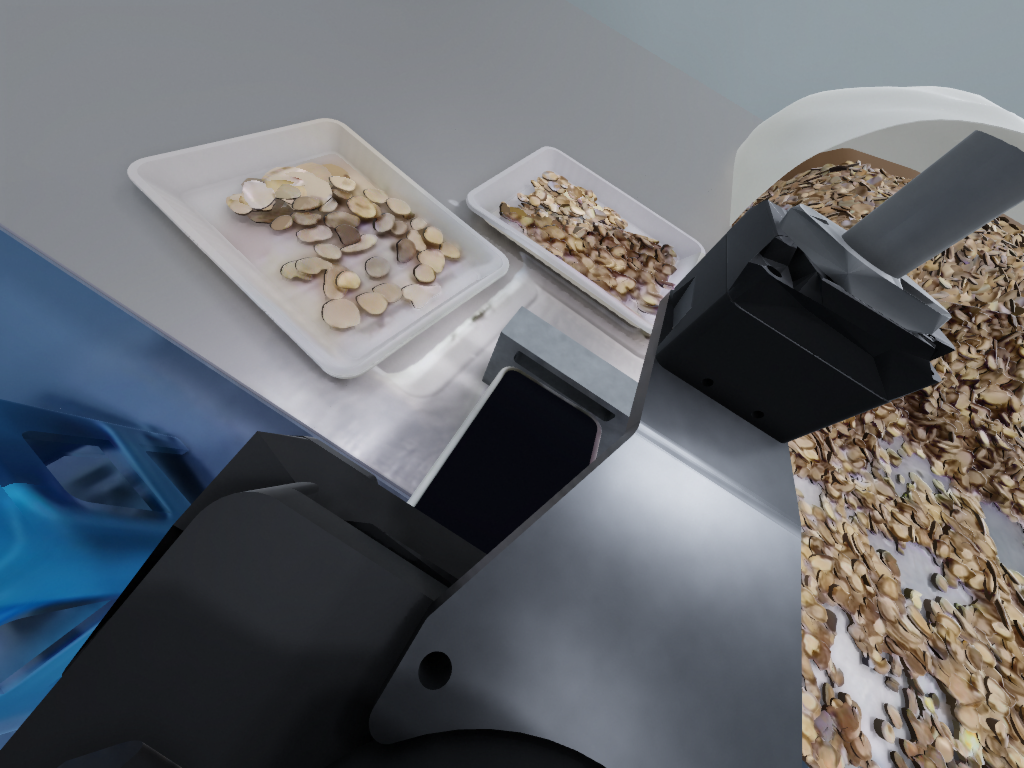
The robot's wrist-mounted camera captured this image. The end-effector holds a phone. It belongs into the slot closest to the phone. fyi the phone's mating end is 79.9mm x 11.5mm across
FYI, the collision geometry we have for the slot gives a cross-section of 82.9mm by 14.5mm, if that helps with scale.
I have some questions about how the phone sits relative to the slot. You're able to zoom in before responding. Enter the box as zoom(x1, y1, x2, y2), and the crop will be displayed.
zoom(380, 310, 700, 630)
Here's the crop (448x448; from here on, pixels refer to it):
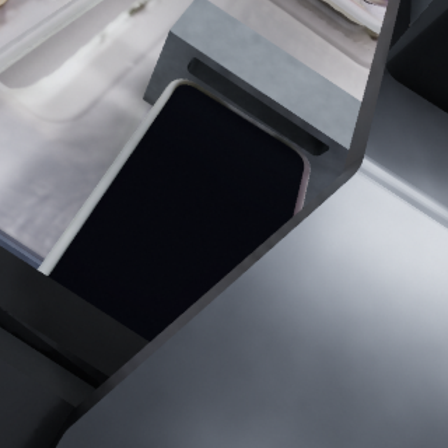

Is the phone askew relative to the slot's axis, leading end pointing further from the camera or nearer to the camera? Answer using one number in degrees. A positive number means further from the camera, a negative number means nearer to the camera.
+17

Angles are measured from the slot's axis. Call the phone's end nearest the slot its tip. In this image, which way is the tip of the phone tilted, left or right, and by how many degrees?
Left, 5 degrees

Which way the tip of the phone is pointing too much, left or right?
It points too much to the left.
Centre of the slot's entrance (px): [256, 107]
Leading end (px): [241, 119]
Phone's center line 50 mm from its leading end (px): [210, 190]
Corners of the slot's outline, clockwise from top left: [192, 55], [331, 148], [316, 157], [185, 70]
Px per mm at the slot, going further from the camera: 1.1
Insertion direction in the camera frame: [0.49, -0.71, 0.50]
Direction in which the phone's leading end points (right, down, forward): [0.35, -0.57, 0.74]
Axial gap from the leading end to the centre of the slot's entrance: 11 mm
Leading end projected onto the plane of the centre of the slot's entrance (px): [250, 104]
